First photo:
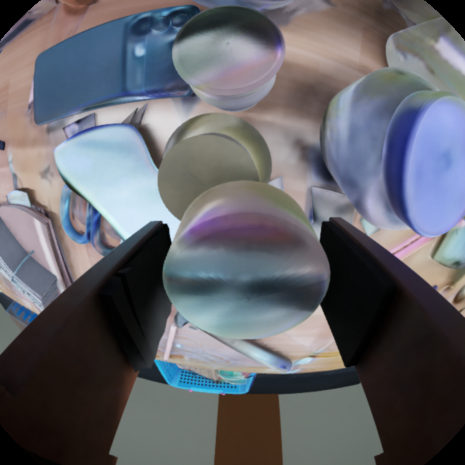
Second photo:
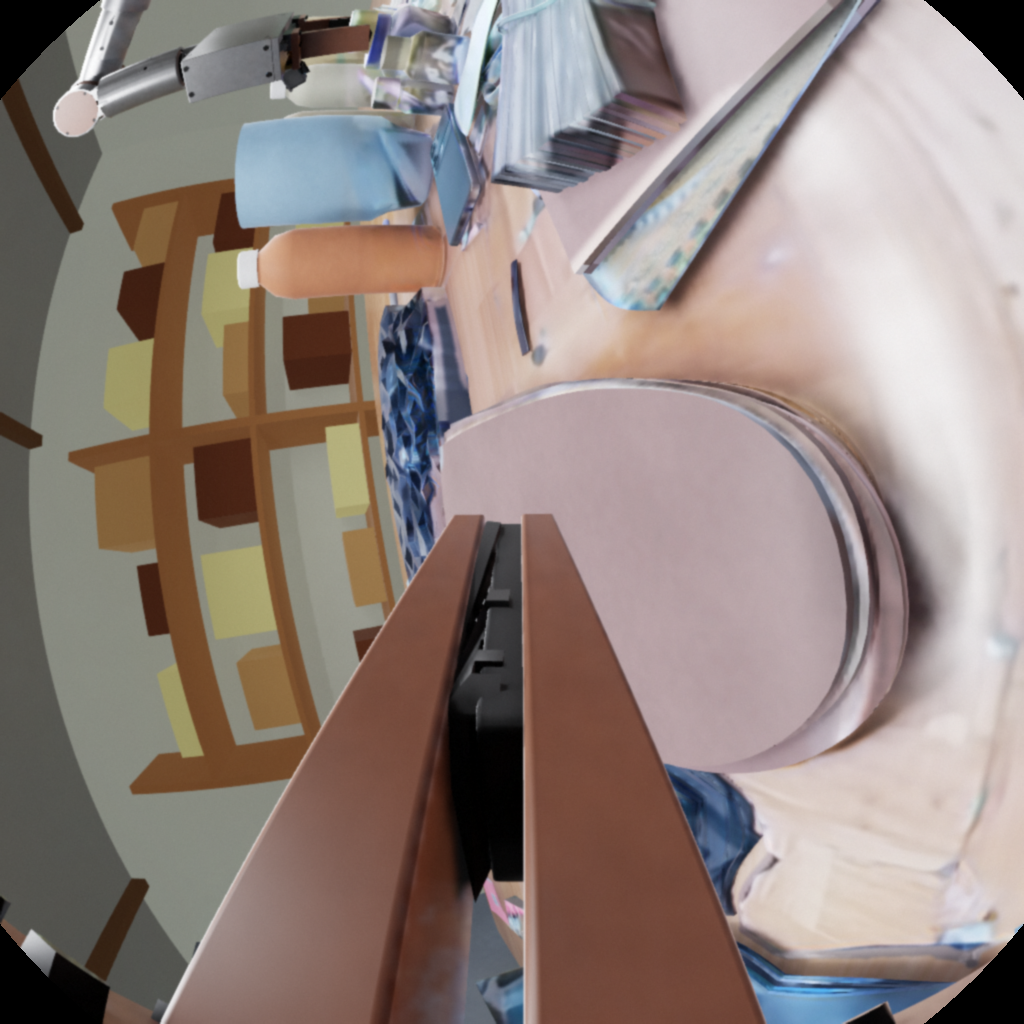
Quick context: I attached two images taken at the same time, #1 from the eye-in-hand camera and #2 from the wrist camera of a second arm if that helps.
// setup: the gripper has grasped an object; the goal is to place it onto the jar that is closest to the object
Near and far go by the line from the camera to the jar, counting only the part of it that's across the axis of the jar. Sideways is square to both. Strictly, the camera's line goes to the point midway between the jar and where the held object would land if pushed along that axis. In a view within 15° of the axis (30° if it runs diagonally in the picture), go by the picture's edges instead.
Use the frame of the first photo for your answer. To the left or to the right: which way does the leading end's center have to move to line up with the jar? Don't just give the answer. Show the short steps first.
Leading end at (245, 248), jar at (207, 185)
Gap along the axis ≈ 13.5 mm
Pushed straight on, it lands at (244, 229)
Its miss has a component of 43.5 px to the right
Scale that way ≈ 2.62 px/mm
Offset = 43.5 / 2.62 = 16.6 mm
Answer: left

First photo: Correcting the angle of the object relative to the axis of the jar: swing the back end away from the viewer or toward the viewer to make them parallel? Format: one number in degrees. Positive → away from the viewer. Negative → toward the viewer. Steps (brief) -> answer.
Leading end at (245, 248)
20 mm back along its center line: (246, 291)
If it were straight, that would be at (246, 290)
The difference has a component of 1.5 px away from the viewer
At about 2.59 px/mm, that's 1.5 / 2.59 = 0.6 mm
Its back end leans asin(0.6 / 20) = 2° that way, so its leading end points toward the viewer
Answer: -2

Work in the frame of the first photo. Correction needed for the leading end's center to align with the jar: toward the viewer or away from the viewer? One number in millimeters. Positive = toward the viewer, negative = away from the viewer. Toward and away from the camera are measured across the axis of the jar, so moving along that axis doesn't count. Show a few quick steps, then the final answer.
The first photo: leading end at (245, 248), jar at (207, 185)
The second photo: leading end at (372, 32), jar at (383, 52)
Let g be the gap along the axis, d the offset away from the first photo's camera, and s the offset to the right in the first photo
s ≈ 16.6 mm
In the first photo it looks 13.6 mm out along the axis: 0.33 g + 0.89 d - 0.31 s = 13.6
In the second photo it looks 14.3 mm out along the axis: 0.99 g - 0.04 d + 0.09 s = 14.3
Solving: g = 13.6 mm, d = 16.0 mm
Answer: 16.0
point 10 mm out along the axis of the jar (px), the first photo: (202, 194)
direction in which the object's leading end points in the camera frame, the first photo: [0.03, -0.53, 0.85]
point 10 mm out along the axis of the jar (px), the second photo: (373, 51)
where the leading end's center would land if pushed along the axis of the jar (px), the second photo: (386, 33)

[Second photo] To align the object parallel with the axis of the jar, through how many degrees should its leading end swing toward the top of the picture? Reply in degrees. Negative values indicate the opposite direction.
2

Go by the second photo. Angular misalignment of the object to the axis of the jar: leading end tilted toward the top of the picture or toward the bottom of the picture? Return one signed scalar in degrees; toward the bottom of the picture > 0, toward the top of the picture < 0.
2
